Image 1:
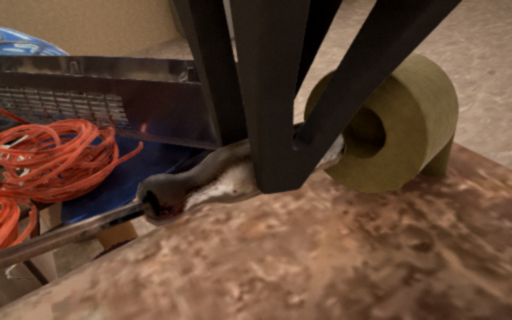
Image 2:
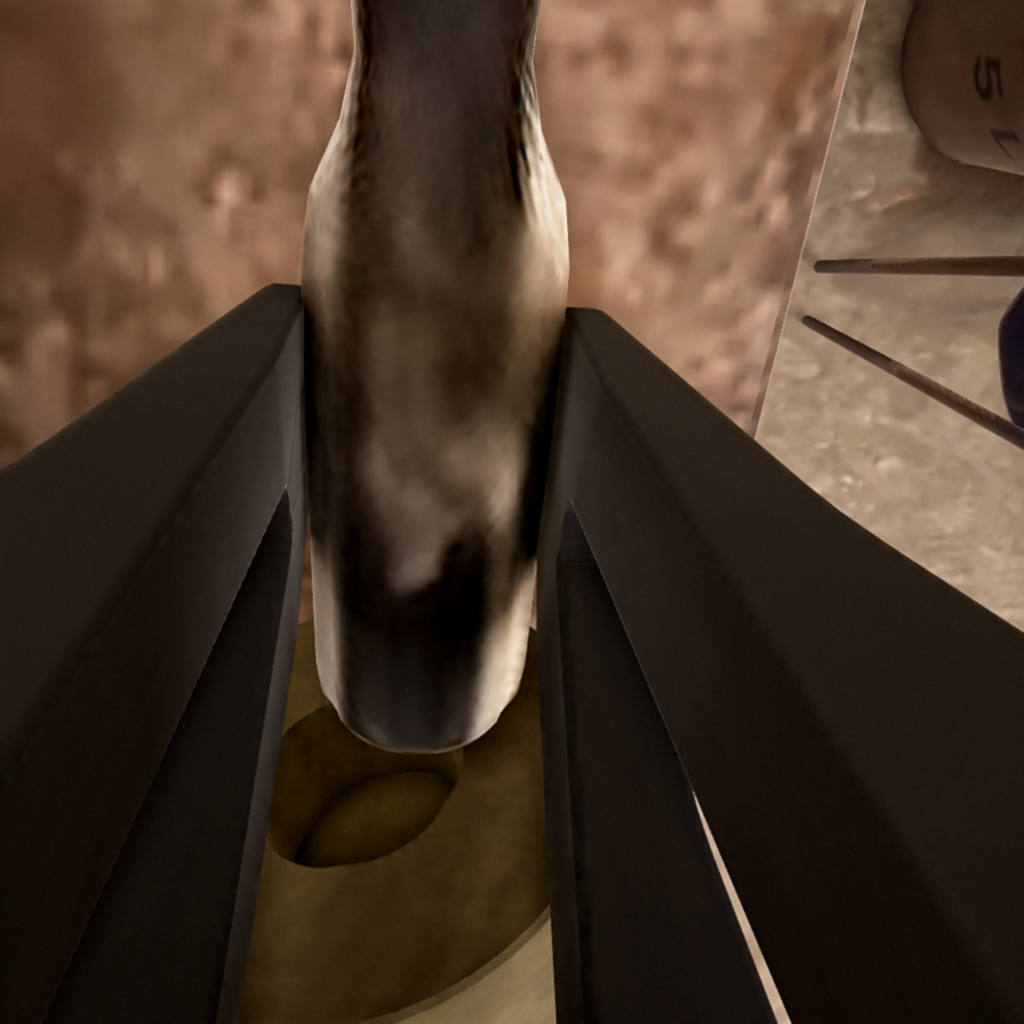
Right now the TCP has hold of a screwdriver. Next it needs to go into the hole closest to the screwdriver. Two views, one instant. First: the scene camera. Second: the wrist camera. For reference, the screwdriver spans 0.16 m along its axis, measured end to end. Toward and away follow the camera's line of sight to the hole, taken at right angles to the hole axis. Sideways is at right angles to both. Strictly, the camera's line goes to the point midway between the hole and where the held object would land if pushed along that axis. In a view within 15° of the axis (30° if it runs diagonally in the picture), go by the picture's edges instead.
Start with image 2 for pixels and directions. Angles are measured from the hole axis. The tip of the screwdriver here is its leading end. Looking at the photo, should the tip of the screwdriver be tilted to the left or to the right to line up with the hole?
To the right.

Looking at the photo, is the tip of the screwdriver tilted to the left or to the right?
To the left.

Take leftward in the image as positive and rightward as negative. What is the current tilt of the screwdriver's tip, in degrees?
13.9°

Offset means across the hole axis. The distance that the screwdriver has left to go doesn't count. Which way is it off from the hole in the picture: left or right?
Right

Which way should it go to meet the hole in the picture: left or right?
Left

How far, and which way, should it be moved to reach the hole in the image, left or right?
8 mm left
